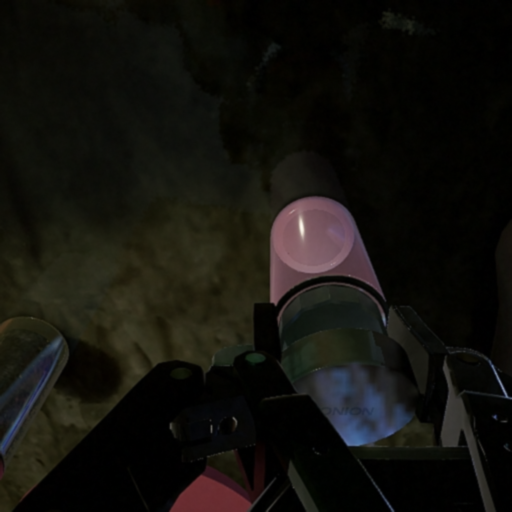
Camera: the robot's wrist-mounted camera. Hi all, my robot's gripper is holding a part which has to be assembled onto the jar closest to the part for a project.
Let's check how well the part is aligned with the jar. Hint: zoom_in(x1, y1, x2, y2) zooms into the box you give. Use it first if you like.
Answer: zoom_in(180, 252, 440, 512)
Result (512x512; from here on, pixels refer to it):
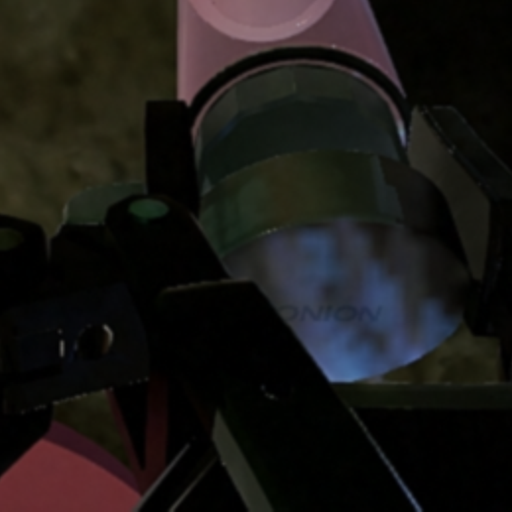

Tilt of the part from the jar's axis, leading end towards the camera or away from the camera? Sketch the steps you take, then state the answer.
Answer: If it were straight, the part would be seen about 42° from end-on
It's seen about 54° from end-on
Its tail end leans 54 - 42 = 12° away from the camera, so its leading end points towards the camera
=> Towards

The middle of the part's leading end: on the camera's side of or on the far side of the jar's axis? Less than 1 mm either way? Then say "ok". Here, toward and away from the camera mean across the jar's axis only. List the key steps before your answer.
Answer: Leading end at (313, 241), jar at (302, 185)
Gap along the axis ≈ 14.0 mm
Pushed straight on, it lands at (302, 186)
Its miss has a component of 0.7 px away from the camera
Scale that way ≈ 4.63 px/mm
Offset = 0.7 / 4.63 = 0.2 mm
=> ok
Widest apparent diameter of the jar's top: 218 px
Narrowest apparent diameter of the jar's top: 171 px
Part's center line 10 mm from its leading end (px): (323, 295)
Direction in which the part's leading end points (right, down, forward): [-0.02, -0.63, 0.78]
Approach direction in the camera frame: [0.03, -0.46, 0.89]
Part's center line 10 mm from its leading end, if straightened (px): (321, 287)
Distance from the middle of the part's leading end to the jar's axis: 0.2 mm
